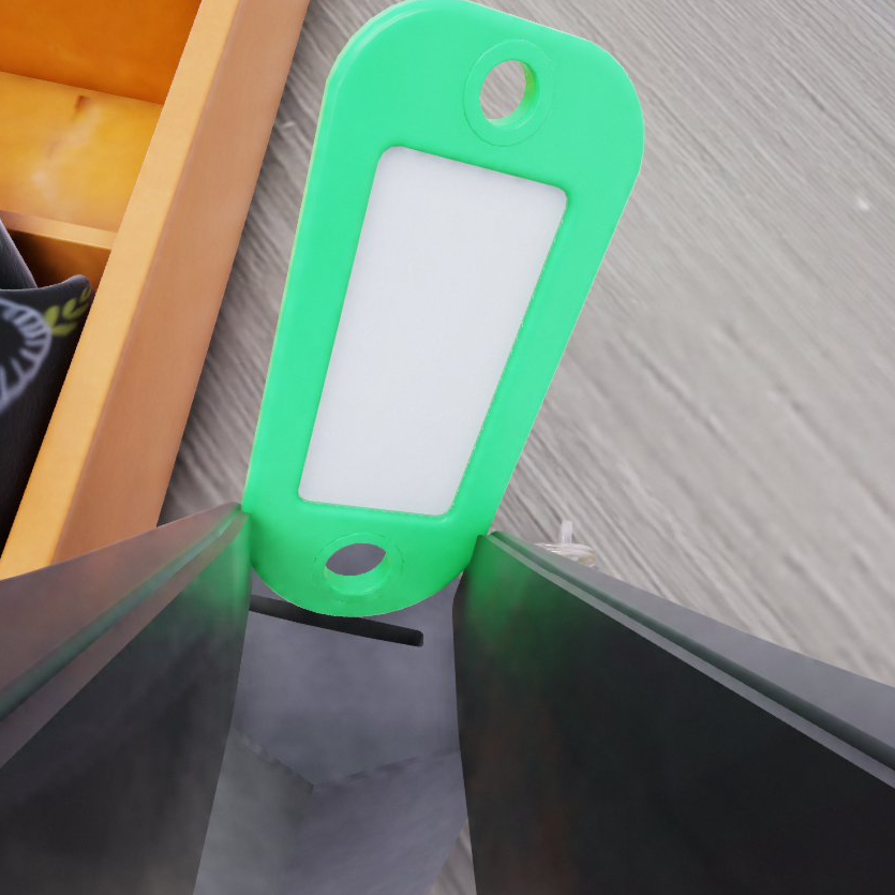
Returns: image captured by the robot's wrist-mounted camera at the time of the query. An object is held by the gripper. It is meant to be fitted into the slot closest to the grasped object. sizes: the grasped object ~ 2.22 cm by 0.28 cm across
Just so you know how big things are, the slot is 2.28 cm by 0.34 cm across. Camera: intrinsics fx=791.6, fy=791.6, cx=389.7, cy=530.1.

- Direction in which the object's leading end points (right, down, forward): [-0.26, 0.78, 0.56]
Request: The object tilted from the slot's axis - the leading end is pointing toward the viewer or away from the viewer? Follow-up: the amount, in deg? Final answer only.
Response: Away, 1°
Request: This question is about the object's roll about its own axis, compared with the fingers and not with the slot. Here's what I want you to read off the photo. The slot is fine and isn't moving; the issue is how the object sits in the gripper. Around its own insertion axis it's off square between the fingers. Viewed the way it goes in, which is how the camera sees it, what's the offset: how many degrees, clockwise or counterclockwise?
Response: 9 degrees counterclockwise
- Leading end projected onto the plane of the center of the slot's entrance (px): [309, 713]
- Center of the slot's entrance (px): [334, 621]
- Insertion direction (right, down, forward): [-0.26, 0.80, 0.54]
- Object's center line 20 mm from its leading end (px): [395, 432]
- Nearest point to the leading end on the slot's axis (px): [362, 524]
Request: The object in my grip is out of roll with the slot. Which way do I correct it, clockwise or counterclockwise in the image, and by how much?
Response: Clockwise, by 12°.
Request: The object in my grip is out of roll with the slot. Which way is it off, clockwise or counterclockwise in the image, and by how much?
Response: Counterclockwise, by 12°.
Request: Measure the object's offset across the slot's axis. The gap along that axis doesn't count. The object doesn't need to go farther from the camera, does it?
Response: Yes, it does.
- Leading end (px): [339, 609]
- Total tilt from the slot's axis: 2°
